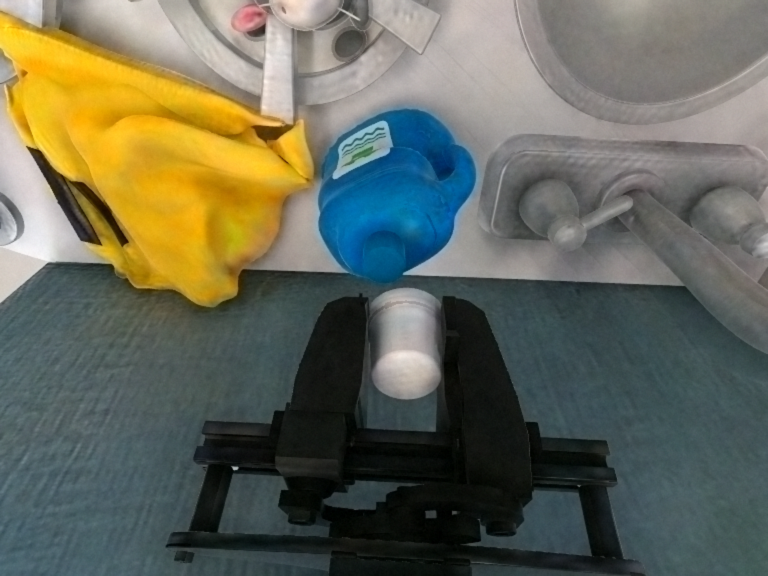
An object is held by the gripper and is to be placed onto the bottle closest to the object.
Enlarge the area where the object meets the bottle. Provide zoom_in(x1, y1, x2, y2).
zoom_in(310, 220, 490, 400)
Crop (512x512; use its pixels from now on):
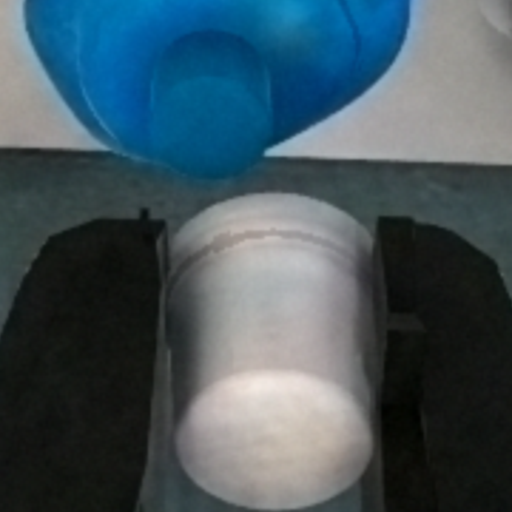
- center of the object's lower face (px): [272, 282]
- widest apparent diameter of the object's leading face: 228 px
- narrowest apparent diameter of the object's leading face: 175 px
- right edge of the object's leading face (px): [386, 281]
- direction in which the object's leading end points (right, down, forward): [0.03, -0.58, 0.81]
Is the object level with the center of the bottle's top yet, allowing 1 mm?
no
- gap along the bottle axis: 24.6 mm
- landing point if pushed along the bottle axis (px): [265, 157]
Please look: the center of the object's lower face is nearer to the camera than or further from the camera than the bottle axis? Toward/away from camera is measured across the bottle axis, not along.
further
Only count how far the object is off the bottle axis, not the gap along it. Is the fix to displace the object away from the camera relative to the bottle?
No
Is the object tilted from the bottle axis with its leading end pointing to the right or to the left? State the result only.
right
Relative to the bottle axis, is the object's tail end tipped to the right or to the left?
left
